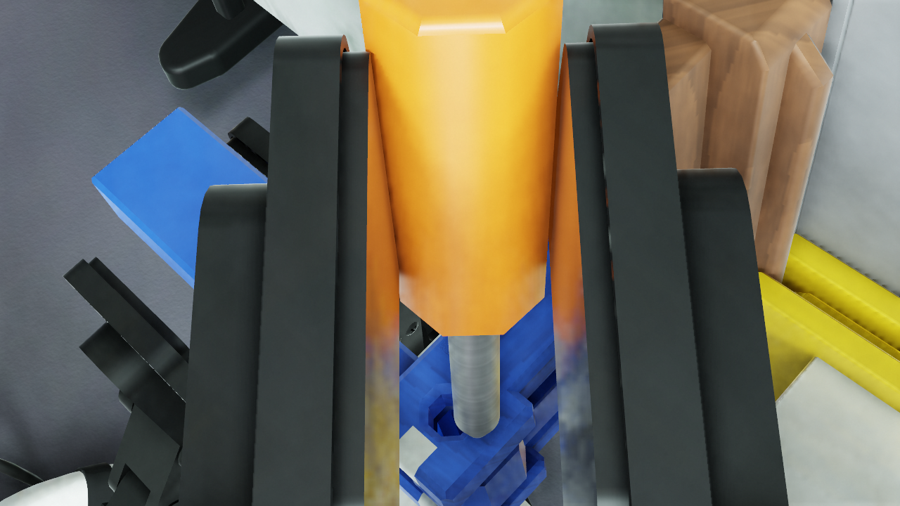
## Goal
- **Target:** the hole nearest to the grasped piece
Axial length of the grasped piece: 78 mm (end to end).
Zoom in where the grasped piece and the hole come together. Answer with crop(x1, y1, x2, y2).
crop(380, 266, 620, 506)
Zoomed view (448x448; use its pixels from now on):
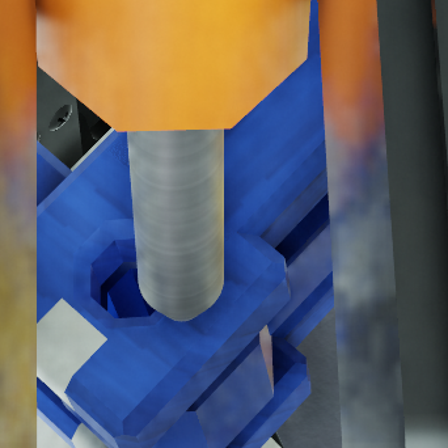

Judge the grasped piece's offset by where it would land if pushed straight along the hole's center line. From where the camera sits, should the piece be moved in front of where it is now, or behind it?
behind

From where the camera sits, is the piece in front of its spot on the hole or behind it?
in front

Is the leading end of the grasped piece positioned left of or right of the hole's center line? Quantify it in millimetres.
right, 2.9 mm

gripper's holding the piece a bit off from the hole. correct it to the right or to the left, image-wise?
to the left

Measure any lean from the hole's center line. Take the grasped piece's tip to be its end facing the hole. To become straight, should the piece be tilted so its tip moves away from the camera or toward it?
It should be tilted so its tip moves away from the camera.

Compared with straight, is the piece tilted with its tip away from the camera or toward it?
It's tilted with its tip toward the camera.

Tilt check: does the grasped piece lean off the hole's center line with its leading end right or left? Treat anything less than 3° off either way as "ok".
left

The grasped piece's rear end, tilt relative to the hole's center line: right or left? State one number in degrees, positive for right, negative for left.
7

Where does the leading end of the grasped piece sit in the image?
[181, 303]

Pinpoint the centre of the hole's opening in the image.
[129, 272]

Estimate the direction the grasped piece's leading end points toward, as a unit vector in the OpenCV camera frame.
[0.04, 0.58, 0.81]

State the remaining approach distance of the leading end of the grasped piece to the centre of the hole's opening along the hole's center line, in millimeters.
8.2 mm

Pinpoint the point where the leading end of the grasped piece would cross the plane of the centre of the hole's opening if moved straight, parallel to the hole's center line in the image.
[195, 343]

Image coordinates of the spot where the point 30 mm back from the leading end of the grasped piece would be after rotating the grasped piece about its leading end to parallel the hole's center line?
[120, 120]
